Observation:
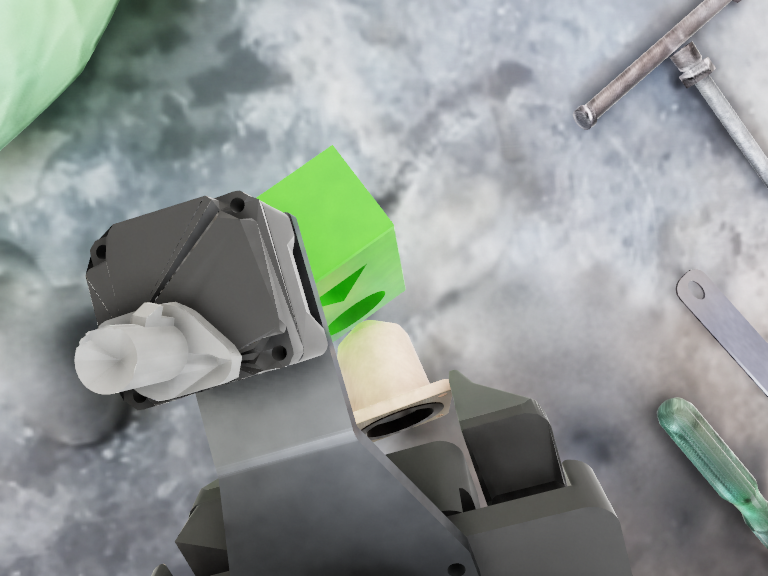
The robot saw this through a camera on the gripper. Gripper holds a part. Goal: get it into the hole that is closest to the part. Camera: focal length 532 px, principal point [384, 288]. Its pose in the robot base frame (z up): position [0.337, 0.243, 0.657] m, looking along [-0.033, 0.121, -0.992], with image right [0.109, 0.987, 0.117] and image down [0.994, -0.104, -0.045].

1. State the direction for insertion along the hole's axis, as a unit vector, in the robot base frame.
[-0.85, -0.47, -0.24]
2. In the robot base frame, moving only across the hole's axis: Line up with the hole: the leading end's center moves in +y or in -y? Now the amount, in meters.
0.0009 m +y
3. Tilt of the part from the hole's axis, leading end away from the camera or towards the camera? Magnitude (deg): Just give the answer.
12.9° away
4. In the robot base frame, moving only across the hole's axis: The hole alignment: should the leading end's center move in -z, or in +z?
-z
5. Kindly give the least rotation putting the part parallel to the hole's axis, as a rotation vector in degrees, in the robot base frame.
[-9, 9, 15]
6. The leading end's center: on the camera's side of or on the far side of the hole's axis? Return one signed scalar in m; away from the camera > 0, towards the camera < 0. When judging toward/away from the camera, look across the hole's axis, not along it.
-0.0089
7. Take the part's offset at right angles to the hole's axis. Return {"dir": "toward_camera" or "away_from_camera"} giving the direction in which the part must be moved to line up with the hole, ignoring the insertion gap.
{"dir": "away_from_camera"}
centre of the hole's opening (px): [354, 314]
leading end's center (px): [364, 325]
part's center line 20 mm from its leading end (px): [380, 369]
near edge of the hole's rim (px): [350, 307]
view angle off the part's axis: 67.9°
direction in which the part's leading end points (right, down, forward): [-0.33, -0.84, 0.42]
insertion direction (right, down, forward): [-0.58, -0.79, 0.21]
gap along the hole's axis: 0.0082 m
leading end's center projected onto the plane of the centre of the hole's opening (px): [353, 309]
